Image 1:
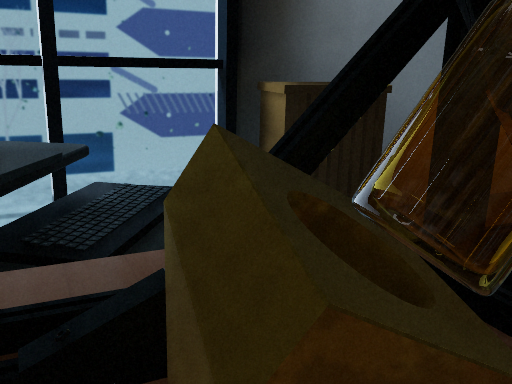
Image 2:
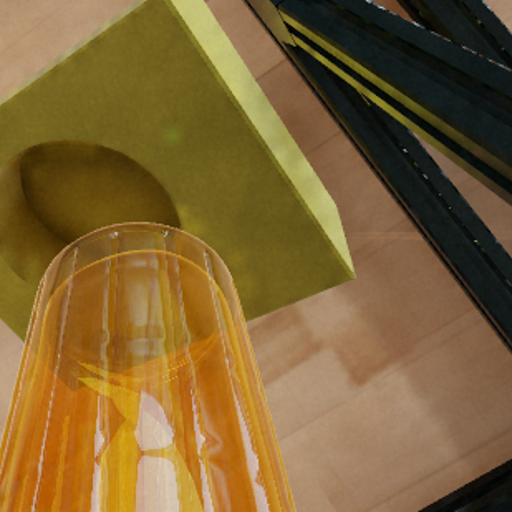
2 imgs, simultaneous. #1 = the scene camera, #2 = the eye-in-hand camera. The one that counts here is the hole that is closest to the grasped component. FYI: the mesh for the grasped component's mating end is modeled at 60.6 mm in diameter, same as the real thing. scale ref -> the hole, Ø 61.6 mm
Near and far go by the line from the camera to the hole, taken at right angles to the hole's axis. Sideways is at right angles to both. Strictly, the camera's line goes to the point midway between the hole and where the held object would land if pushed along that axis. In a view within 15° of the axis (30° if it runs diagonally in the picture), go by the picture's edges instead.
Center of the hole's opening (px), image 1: (360, 244)
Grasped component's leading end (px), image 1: (413, 250)
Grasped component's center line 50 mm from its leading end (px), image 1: (494, 139)
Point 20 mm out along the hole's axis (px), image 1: (396, 198)
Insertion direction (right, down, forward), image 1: [-0.55, 0.79, 0.26]
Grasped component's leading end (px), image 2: (137, 299)
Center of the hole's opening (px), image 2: (82, 231)
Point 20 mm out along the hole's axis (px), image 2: (61, 273)
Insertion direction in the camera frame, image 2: [0.14, -0.45, 0.88]
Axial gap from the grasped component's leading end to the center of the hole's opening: 6.3 mm
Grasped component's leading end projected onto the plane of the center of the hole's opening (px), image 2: (140, 285)
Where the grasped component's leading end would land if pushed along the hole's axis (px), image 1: (403, 262)

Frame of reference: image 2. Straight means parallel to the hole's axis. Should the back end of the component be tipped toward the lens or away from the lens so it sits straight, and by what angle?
Away from the lens, 4.4°

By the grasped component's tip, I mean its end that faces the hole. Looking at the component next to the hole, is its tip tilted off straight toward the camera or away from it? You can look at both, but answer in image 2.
Its tip is tilted off away from the camera.

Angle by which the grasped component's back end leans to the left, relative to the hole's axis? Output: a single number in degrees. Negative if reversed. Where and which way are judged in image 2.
-10.7

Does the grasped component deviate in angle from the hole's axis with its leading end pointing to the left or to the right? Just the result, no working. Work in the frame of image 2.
Left

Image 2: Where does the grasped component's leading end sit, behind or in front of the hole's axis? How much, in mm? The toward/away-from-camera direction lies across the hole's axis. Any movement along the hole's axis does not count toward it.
Behind, 12.6 mm

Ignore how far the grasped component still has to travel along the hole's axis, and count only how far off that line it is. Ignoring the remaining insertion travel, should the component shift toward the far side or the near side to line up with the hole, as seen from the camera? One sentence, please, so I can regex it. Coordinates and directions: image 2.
It should shift toward the near side.

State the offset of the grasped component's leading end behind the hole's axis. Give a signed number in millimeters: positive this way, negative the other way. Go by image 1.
21.2

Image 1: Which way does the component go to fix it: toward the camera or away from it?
Toward the camera, 21.2 mm.

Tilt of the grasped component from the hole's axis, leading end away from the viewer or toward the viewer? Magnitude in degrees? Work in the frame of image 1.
Toward, 11.2 degrees

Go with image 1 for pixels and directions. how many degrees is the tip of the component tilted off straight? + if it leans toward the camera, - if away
+11.2°
